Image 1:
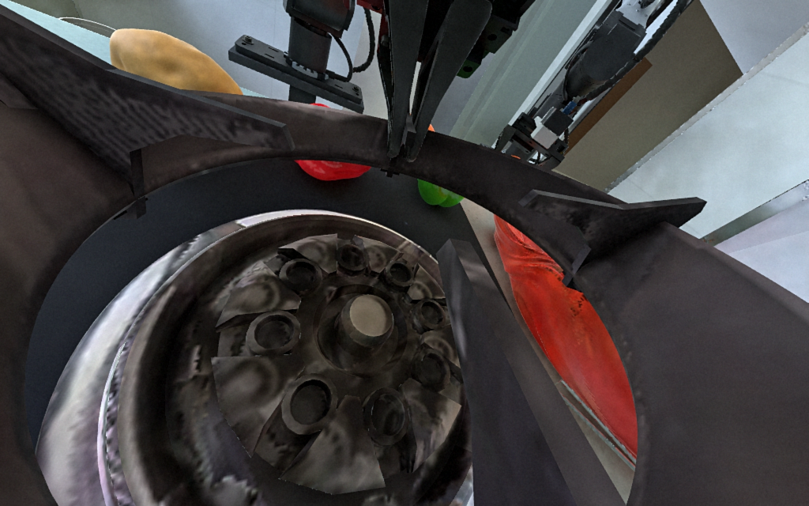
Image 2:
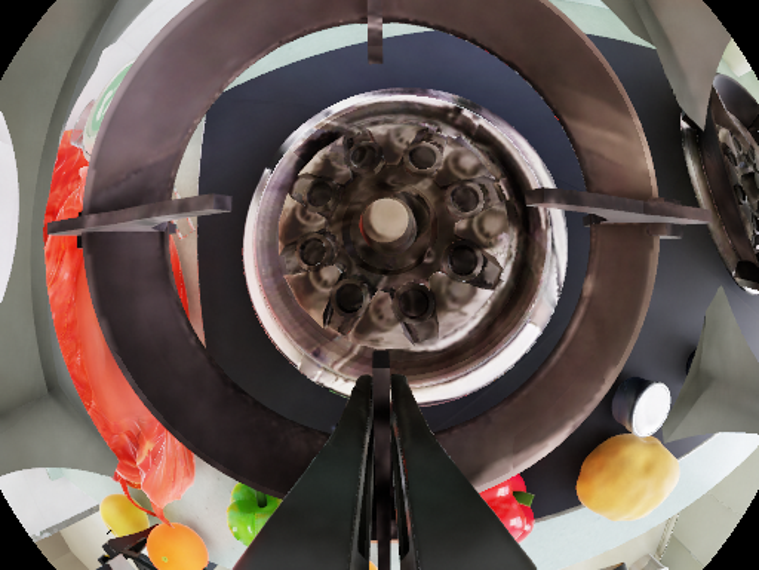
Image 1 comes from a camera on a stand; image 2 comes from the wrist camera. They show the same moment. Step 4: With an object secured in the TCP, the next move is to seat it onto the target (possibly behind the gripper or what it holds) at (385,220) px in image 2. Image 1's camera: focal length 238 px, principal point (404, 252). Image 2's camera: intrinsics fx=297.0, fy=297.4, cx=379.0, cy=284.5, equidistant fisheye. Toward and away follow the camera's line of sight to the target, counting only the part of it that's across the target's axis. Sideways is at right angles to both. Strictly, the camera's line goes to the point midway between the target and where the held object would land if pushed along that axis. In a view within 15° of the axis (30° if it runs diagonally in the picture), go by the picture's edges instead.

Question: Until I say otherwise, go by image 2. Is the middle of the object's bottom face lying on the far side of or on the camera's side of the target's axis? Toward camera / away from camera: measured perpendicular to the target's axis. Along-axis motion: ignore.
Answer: camera's side
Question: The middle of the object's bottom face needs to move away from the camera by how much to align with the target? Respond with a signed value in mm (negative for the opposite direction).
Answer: 9
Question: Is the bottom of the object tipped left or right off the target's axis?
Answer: left
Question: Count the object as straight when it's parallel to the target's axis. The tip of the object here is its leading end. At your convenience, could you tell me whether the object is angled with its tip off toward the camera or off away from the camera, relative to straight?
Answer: Away
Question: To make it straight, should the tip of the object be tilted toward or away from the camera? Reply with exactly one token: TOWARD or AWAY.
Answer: TOWARD
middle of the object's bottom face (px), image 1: (394, 260)
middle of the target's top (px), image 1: (372, 314)
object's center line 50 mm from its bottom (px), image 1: (426, 159)
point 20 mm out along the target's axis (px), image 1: (384, 296)
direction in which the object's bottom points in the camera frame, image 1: [-0.27, 0.76, 0.59]
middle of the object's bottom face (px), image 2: (379, 214)
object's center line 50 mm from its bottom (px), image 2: (377, 186)
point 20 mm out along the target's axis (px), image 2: (379, 209)
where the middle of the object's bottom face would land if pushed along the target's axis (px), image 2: (390, 235)
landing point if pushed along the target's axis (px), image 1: (368, 299)
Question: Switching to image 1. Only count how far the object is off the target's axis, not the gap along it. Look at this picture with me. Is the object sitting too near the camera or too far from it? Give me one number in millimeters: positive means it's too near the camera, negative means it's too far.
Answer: -7 mm
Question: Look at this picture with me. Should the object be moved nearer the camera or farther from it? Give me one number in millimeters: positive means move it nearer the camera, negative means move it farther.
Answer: +7 mm
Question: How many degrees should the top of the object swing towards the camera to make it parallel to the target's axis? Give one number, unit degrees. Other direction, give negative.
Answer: 4
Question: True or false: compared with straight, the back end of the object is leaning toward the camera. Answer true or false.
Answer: false
